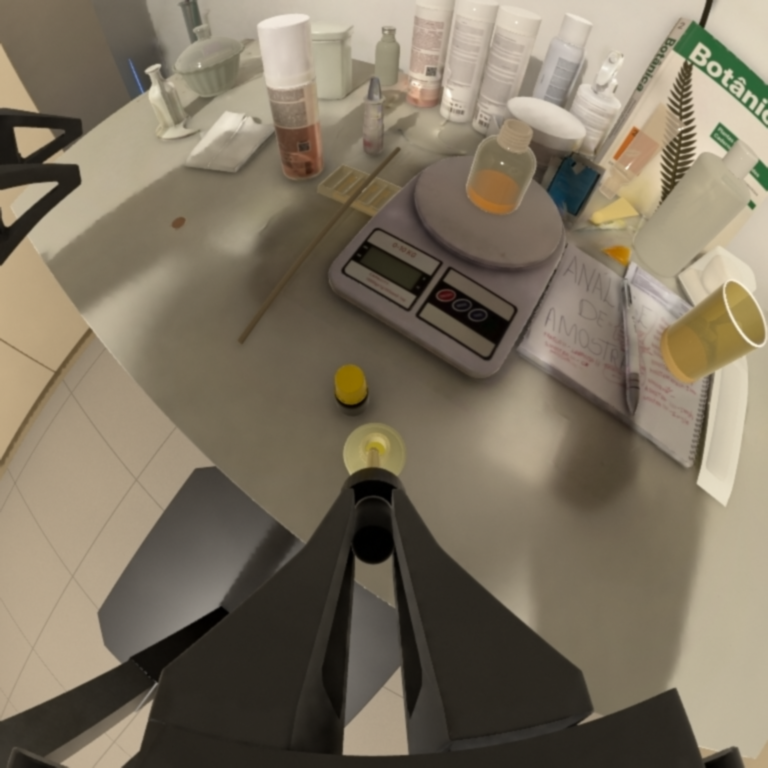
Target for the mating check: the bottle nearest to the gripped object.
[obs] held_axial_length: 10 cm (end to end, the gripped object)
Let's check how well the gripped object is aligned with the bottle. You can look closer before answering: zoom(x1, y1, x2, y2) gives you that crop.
zoom(330, 400, 430, 500)
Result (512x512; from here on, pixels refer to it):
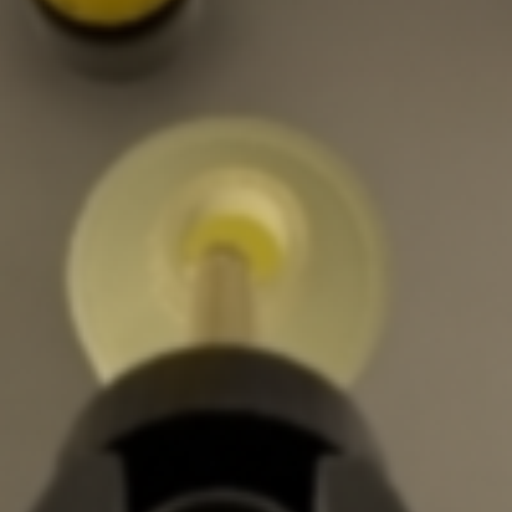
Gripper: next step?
Tilt the gripped object's top 24° toward the top of the picture, pivoting on its lower end. Move the gripped object 5.7 mm toward the top of the picture. Then guide it straight in.
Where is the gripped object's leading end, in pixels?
(222, 261)
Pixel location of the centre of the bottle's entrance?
(235, 237)
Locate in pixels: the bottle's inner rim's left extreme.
(183, 237)
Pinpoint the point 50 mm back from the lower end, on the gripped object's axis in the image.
(221, 442)
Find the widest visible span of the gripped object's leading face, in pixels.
56 px
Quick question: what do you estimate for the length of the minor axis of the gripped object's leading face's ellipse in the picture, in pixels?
53 px
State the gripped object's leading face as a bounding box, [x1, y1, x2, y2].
[194, 235, 250, 288]
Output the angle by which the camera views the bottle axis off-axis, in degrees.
9°
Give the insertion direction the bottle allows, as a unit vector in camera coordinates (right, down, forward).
[-0.04, 0.32, 0.95]
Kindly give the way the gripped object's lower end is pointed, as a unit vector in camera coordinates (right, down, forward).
[-0.03, -0.10, 1.00]
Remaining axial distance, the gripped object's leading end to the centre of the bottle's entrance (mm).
Can't tell exactly from nearly end-on: about 3 to 25 mm. A look from the side would settle it.
